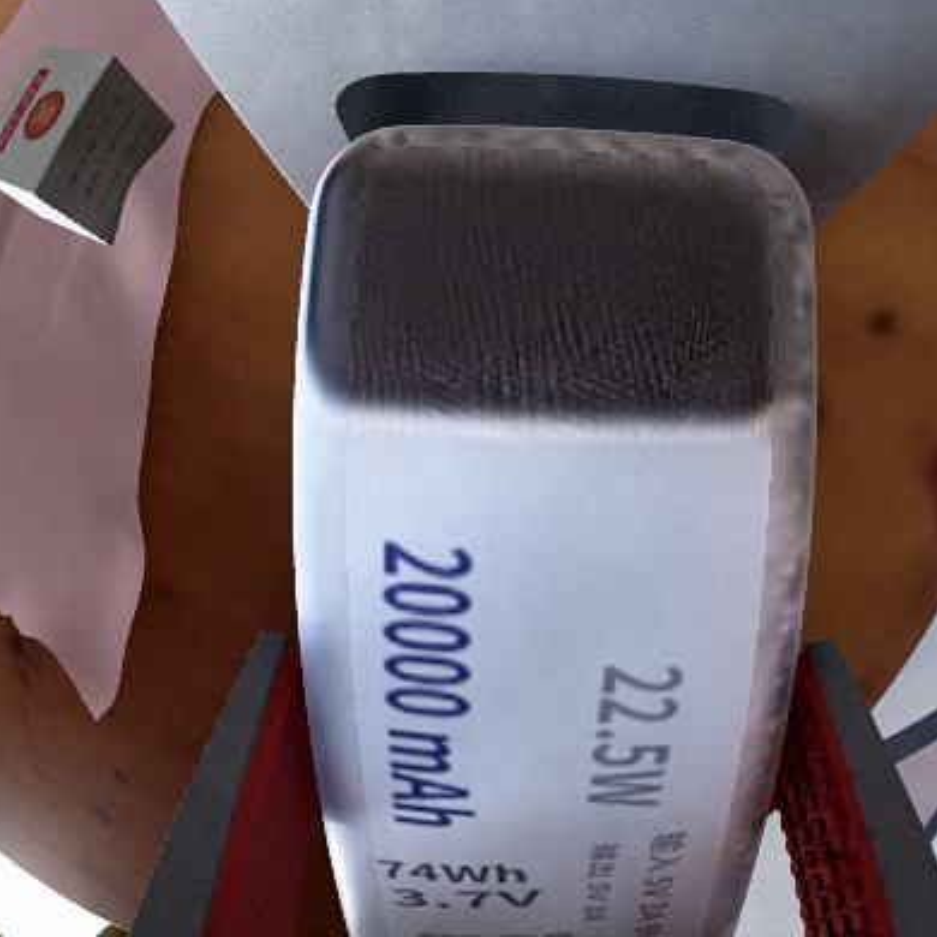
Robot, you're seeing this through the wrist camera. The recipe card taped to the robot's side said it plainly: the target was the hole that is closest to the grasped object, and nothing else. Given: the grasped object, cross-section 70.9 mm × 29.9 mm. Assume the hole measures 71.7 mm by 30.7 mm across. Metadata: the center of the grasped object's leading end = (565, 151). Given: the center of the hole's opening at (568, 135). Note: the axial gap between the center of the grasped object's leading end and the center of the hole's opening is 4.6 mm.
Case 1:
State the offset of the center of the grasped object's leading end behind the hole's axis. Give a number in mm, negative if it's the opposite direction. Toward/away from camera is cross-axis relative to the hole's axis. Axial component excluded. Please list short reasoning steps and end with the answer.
Leading end at (565, 151), hole at (568, 135)
Gap along the axis ≈ 4.6 mm
Pushed straight in, it lands at (566, 126)
Its miss has a component of 9.0 px toward the viewer
Scale that way ≈ 3.47 px/mm
Offset = 9.0 / 3.47 = 2.6 mm
Answer: -2.6
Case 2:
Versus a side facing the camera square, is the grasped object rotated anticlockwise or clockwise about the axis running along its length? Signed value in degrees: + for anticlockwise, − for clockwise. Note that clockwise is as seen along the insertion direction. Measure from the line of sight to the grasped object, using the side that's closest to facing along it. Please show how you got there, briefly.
Across its leading end, its midline runs from (376, 148) to (749, 165)
Square to the camera, that would run from (378, 151) to (752, 162)
So it's rolled about 3° clockwise
Answer: -3
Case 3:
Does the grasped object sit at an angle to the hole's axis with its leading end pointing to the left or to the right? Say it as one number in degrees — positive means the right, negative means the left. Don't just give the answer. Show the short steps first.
Leading end at (565, 151)
50 mm back along its center line: (555, 497)
If it were straight, that would be at (557, 502)
The difference has a component of 1.8 px to the left
At about 7.51 px/mm, that's 1.8 / 7.51 = 0.2 mm
Its rear end leans asin(0.2 / 50) = 0° that way
Answer: 0
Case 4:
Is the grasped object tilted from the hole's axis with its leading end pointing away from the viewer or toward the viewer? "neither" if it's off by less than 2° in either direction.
Toward
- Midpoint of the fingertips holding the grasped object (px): (548, 667)
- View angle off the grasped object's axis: 67°
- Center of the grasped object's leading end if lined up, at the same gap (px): (567, 160)
